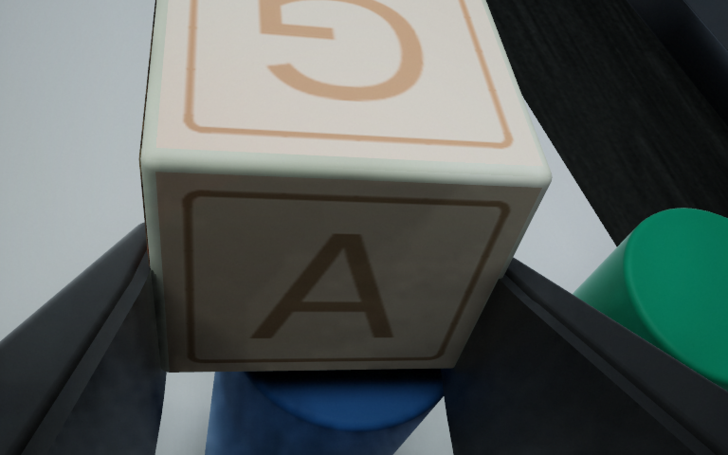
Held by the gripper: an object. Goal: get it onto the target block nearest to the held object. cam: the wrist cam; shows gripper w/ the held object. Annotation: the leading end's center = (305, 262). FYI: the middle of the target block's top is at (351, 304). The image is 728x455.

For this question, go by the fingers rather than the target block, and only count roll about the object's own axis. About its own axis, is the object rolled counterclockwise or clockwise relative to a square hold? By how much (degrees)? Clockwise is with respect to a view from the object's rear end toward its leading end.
3° counterclockwise
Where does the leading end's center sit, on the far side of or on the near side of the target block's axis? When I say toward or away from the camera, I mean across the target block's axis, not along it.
Far side
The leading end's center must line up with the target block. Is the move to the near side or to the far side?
Near side
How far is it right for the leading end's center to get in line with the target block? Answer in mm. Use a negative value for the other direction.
6.4
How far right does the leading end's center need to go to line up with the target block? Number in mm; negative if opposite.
6.4
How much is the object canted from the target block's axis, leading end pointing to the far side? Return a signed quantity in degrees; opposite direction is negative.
-7
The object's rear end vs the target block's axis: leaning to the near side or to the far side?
Far side
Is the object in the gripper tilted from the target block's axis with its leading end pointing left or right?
Right
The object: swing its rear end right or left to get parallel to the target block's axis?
Right
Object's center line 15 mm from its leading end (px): (325, 167)
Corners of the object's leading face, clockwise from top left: (169, 166), (415, 176), (460, 373), (157, 379)
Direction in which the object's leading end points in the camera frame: [-0.18, 0.64, 0.75]
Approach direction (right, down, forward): [-0.21, 0.53, 0.82]
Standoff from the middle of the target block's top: 3.6 mm
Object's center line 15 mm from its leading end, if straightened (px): (329, 183)
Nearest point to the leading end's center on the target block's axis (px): (358, 290)
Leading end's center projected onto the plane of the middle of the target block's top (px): (301, 278)
